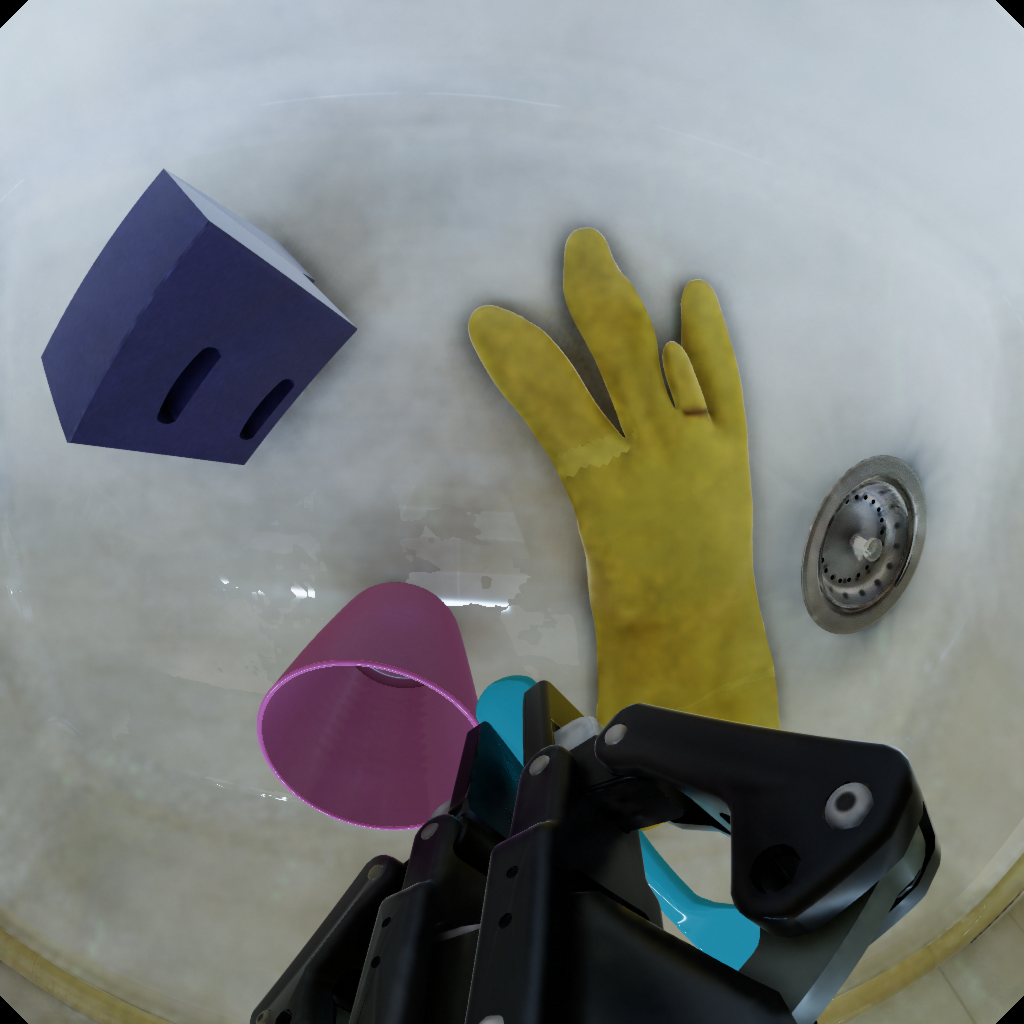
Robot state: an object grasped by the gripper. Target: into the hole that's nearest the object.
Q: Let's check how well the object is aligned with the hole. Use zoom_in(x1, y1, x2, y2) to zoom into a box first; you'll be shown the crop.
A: zoom_in(100, 310, 680, 890)
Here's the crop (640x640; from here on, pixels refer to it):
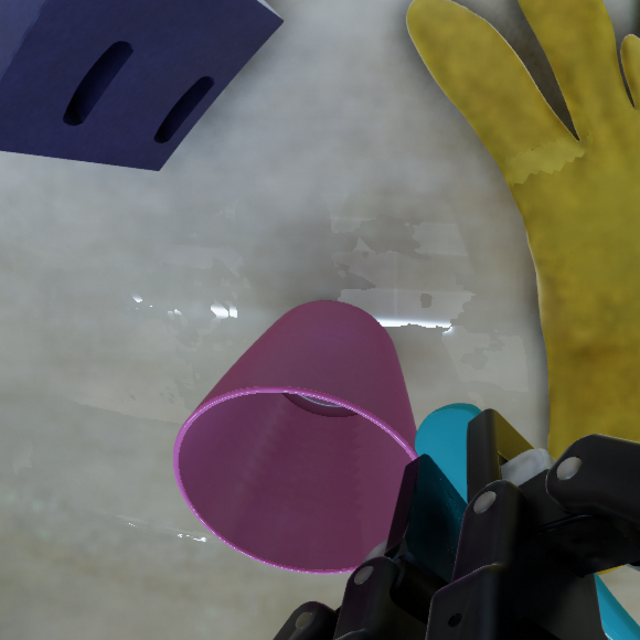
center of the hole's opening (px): [182, 109]
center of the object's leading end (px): [431, 412]
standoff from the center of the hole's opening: 114.9 mm
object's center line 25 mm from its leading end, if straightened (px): [494, 475]
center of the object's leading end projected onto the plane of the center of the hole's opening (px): [183, 122]
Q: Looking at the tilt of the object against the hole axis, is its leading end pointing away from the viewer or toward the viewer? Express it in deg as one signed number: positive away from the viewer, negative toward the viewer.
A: 8
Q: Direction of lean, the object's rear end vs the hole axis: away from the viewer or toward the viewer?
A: toward
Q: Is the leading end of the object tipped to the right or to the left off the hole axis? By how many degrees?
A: 7° right
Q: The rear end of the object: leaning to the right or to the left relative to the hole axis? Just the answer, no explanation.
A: left
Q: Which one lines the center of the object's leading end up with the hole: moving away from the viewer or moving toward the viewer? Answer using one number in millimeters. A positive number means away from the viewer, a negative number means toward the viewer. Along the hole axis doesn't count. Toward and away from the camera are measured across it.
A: -6.3
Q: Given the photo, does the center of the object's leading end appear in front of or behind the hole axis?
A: behind
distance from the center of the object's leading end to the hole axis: 6.6 mm
